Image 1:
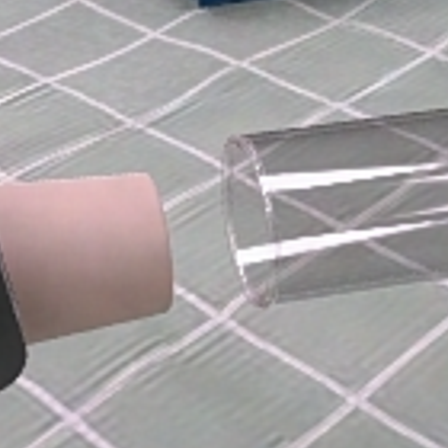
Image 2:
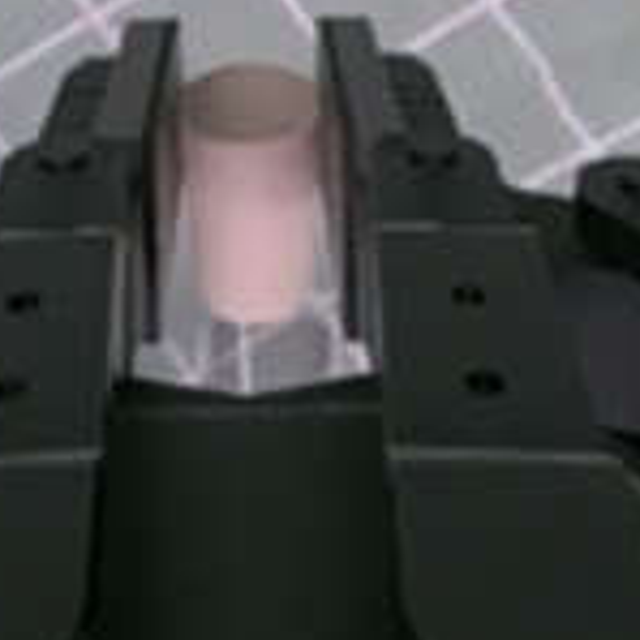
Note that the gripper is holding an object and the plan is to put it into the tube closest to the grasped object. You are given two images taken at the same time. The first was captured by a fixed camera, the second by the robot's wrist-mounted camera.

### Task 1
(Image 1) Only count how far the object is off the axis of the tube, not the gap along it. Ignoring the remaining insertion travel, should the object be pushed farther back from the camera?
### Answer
Yes.
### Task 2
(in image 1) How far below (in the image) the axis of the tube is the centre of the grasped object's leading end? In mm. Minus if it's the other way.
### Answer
0.9
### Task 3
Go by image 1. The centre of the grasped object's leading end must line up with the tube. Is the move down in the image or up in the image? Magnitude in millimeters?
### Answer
Up, 0.9 mm
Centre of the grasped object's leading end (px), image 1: [158, 242]
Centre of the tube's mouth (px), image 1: [243, 221]
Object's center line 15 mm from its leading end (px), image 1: [23, 262]
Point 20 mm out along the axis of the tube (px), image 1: [67, 246]
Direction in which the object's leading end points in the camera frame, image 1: [0.98, -0.14, 0.12]
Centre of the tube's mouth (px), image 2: [268, 344]
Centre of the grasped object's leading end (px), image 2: [253, 283]
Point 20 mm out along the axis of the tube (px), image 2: [265, 219]
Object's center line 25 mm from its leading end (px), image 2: [249, 119]
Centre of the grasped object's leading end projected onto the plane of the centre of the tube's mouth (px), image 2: [255, 345]
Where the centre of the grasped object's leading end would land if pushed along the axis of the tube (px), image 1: [248, 229]
